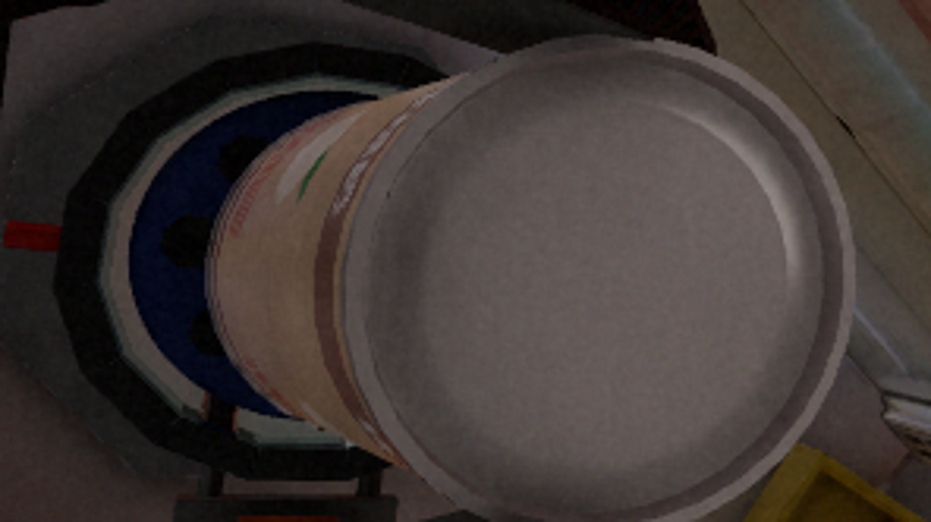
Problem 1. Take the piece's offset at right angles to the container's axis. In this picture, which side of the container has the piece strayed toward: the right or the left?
It has strayed toward the right.

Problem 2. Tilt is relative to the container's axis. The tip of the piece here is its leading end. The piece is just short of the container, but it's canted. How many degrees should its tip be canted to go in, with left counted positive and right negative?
-8°

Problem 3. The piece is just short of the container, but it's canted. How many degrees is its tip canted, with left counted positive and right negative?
+8°

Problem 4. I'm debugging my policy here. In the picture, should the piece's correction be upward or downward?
Upward

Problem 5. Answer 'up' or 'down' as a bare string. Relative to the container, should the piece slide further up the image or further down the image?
up

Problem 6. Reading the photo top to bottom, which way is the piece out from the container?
Toward the bottom
